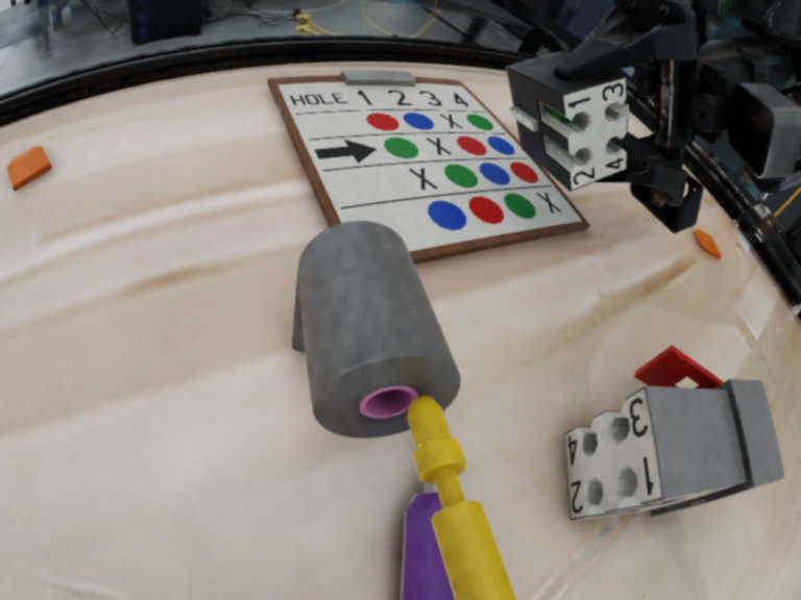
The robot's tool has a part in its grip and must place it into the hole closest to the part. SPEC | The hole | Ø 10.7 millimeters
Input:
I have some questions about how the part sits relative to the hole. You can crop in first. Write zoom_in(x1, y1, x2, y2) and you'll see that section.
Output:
zoom_in(330, 320, 560, 550)
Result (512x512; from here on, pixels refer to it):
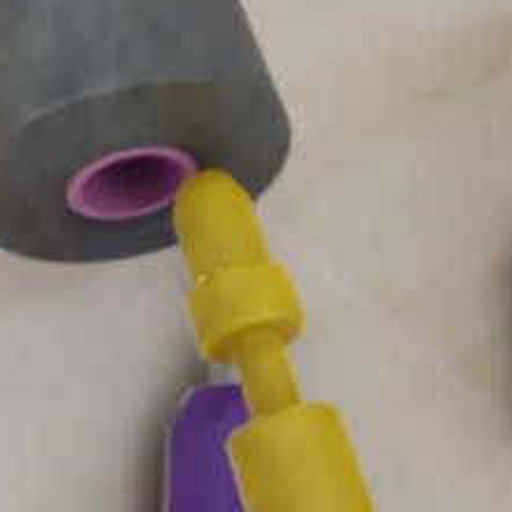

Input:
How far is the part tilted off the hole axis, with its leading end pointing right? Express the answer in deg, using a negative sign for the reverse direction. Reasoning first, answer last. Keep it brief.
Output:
Leading end at x=203, y=184
30 mm back along its center line: x=296, y=473
If it were straight, that would be at x=299, y=478
The difference has a component of 2.0 px left
At about 12.43 px/mm, that's 2.0 / 12.43 = 0.2 mm
Its rear end leans asin(0.2 / 30) = 0° that way
Final answer: 0

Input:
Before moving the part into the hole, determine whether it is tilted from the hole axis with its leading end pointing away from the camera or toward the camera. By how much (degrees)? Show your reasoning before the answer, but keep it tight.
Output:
If it were straight, the part would be seen about 61° from end-on
It's seen about 57° from end-on
Its rear end leans 61 - 57 = 4° toward the camera, so its leading end points away from the camera
Final answer: away, 4°

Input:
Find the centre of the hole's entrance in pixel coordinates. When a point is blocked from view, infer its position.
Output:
x=132, y=185

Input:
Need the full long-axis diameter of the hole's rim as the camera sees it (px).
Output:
108 px

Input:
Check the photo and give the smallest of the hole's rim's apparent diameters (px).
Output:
53 px

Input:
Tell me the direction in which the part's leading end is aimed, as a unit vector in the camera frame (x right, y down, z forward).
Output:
[-0.22, -0.63, 0.75]

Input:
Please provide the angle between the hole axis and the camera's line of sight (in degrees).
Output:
60°

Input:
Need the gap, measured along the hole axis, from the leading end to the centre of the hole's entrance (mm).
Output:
2.7 mm

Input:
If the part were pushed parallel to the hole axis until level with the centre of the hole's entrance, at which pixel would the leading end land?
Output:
x=195, y=162

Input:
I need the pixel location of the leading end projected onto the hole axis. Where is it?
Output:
x=138, y=208
